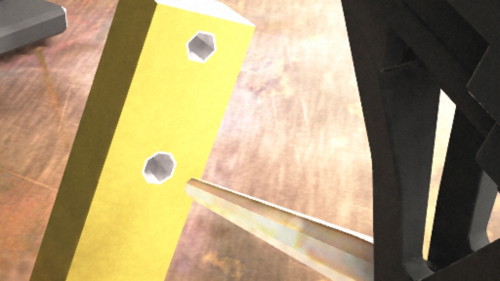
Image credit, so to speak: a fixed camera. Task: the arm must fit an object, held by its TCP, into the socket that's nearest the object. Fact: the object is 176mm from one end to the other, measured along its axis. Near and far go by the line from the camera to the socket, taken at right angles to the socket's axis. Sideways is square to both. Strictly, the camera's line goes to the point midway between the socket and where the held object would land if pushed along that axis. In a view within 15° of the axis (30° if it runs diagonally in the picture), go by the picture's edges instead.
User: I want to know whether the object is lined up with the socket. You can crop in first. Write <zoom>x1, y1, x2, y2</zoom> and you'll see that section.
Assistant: <zoom>90, 110, 230, 250</zoom>
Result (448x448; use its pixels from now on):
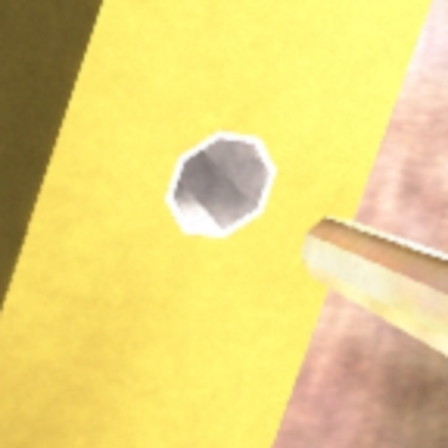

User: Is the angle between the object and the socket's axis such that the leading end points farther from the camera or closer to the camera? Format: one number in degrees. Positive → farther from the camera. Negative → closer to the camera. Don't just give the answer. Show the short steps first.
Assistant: Leading end at (328, 248)
10 mm back along its center line: (389, 275)
If it were straight, that would be at (377, 299)
The difference has a component of 6.8 px closer to the camera
At about 8.93 px/mm, that's 6.8 / 8.93 = 0.8 mm
Its back end leans asin(0.8 / 10) = 5° that way, so its leading end points farther from the camera
Answer: 5

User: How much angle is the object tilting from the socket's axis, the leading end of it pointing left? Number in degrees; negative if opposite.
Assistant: 13
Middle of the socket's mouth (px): (221, 185)
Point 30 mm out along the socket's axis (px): (359, 336)
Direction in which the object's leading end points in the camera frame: [-0.58, -0.20, 0.79]

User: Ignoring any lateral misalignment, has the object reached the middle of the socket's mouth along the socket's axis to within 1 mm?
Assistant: No
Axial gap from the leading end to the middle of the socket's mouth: 17.2 mm
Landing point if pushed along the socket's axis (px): (251, 165)
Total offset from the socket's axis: 3.4 mm
